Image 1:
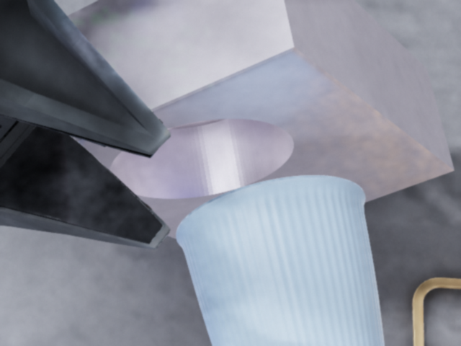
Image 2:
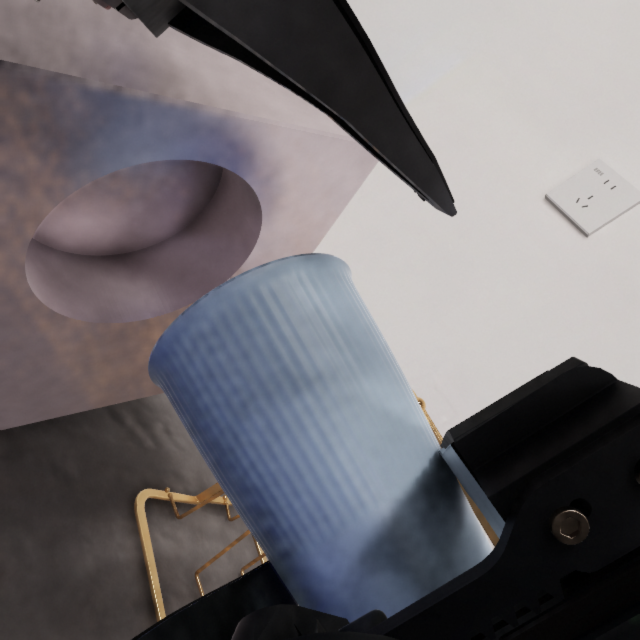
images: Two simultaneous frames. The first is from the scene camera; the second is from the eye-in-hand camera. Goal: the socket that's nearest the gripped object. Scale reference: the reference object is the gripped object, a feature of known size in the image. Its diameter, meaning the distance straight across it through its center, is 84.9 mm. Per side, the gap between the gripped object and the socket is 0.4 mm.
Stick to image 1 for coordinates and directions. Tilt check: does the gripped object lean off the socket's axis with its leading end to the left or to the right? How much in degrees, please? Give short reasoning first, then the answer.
Leading end at (270, 217)
50 mm back along its center line: (295, 325)
If it were straight, that would be at (291, 326)
The difference has a component of 3.8 px to the right
At about 2.37 px/mm, that's 3.8 / 2.37 = 1.6 mm
Its rear end leans asin(1.6 / 50) = 2° that way, so its leading end points to the left
=> 2 deg left

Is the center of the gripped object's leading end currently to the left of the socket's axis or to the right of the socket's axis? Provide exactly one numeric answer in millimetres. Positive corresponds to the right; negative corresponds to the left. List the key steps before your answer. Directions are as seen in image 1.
Leading end at (270, 217), socket at (202, 161)
Gap along the axis ≈ 36.4 mm
Pushed straight in, it lands at (255, 142)
Its miss has a component of 56.1 px to the right
Scale that way ≈ 2.19 px/mm
Offset = 56.1 / 2.19 = 25.6 mm
=> 25.6

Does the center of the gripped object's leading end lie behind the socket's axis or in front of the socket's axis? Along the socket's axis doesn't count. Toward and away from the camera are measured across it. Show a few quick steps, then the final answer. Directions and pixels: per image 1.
Image 1: leading end at (270, 217), socket at (202, 161)
Image 2: leading end at (256, 327), socket at (157, 253)
Let g be the gap along the axis, d the offset away from image 1's camera, and s the offset to the right in image 1
s ≈ 25.6 mm
In image 1 it looks 29.2 mm out along the axis: 0.92 g + 0.4 d - 0.01 s = 29.2
In image 2 it looks 21.6 mm across the axis (right is positive): -0.86 d + 0.51 s = 21.6
Solving: g = 36.3 mm, d = -9.9 mm
=> in front

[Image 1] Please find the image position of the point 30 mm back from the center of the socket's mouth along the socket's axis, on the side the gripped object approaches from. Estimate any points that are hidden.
(212, 221)

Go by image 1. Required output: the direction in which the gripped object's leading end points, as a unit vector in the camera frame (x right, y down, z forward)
[-0.20, -0.89, 0.40]

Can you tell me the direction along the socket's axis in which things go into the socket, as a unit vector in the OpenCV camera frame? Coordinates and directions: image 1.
[-0.17, -0.91, 0.38]

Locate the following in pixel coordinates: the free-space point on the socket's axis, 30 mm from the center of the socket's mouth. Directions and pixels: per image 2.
(187, 317)

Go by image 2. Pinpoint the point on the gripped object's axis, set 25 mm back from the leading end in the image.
(287, 381)

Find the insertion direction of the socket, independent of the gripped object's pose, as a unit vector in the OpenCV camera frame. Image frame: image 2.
[-0.48, -0.79, 0.37]

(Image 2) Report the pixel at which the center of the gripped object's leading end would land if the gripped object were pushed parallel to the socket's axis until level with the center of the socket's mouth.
(218, 256)

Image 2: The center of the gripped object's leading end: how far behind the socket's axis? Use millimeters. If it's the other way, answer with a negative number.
18.3

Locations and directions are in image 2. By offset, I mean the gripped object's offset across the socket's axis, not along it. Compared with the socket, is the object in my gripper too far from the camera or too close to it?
It's too far from the camera.

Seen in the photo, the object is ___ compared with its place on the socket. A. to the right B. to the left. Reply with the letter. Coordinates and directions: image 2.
A

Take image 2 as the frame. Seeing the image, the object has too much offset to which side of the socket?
The right
